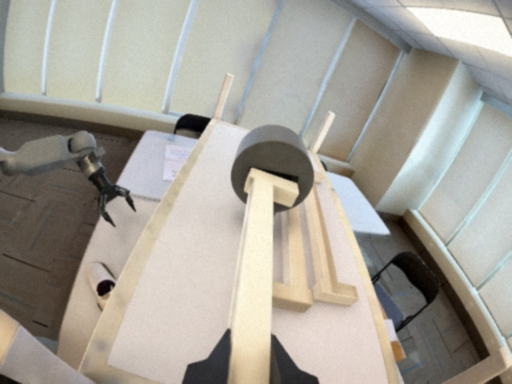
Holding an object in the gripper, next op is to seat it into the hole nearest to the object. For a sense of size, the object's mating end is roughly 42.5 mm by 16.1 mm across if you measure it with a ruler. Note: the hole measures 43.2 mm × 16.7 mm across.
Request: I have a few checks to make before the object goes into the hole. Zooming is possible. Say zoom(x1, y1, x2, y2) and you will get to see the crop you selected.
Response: zoom(110, 90, 390, 370)
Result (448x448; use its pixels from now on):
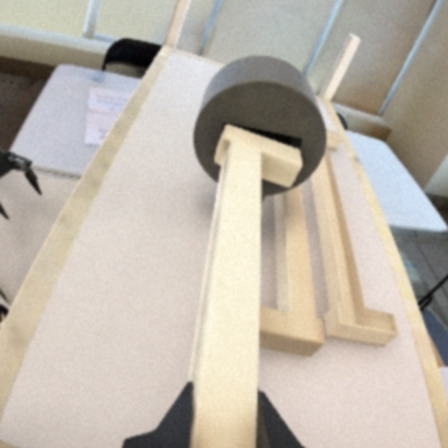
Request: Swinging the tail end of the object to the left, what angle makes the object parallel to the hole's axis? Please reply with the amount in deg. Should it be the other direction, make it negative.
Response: -1
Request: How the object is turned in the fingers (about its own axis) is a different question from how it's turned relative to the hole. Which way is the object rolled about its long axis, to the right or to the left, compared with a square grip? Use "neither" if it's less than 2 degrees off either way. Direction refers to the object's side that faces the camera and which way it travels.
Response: Right
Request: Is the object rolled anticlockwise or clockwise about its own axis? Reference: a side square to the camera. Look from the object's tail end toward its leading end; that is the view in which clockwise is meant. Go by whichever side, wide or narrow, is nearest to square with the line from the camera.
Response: Clockwise
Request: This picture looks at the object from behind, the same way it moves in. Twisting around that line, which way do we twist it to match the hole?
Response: Counterclockwise.
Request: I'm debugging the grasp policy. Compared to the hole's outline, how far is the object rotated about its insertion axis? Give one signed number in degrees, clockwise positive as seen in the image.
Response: 8°
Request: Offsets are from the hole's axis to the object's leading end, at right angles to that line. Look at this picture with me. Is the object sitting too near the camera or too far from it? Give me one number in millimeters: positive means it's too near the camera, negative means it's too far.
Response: -2 mm
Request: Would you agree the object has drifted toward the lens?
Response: No
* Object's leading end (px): (258,148)
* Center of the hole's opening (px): (260,143)
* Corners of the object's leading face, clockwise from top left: (226,122), (300,149), (288,171), (216,147)
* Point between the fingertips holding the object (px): (222,386)
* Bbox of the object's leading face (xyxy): [216, 122, 300, 171]
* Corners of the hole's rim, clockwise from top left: (223,122), (303,138), (294,164), (217,148)
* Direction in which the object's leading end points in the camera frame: [0.07, -0.55, 0.84]
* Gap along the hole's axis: 1 mm
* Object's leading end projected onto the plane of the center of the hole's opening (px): (258,147)
